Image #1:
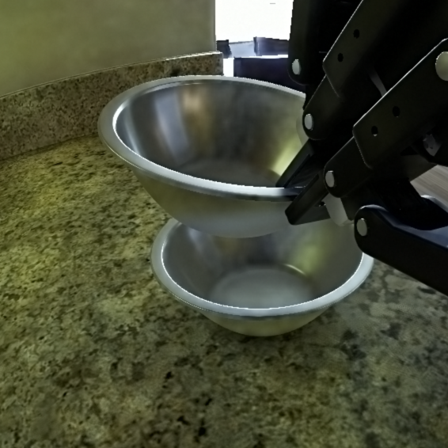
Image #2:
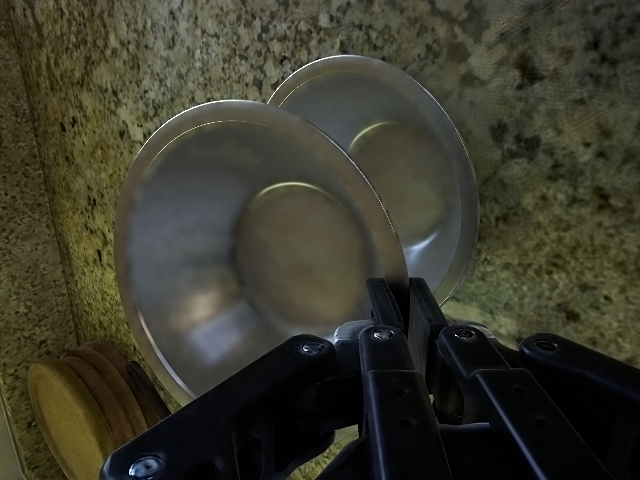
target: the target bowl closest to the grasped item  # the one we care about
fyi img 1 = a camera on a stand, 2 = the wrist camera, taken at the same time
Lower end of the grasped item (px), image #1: (228,197)
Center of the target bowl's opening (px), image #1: (261,239)
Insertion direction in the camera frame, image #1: [-0.02, 0.76, 0.65]
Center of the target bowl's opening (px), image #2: (344,202)
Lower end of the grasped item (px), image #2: (300,258)
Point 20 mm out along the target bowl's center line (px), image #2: (319,211)
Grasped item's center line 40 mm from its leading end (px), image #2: (249,280)
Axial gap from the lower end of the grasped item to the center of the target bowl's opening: 34.3 mm
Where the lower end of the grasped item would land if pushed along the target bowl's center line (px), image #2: (343,238)
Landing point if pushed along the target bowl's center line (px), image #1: (232,247)
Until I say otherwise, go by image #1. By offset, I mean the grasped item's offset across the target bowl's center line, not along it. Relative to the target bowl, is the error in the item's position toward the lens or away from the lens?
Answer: Toward the lens
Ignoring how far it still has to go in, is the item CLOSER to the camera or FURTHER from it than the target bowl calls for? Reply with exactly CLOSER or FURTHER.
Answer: CLOSER
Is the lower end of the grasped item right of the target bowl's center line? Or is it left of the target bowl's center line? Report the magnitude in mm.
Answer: Left, 18.6 mm
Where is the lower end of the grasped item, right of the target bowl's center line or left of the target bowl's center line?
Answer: Left
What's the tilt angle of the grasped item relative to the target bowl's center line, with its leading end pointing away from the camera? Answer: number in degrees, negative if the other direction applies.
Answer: 7
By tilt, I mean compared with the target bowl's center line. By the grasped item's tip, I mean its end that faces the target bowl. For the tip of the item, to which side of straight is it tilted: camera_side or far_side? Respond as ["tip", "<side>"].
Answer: ["tip", "far_side"]
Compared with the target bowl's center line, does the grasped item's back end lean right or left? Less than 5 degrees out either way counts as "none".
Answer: Right
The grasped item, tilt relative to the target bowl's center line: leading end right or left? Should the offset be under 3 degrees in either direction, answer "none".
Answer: Left
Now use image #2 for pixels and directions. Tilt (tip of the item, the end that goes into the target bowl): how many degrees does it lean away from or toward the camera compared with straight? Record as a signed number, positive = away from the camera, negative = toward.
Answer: 13°
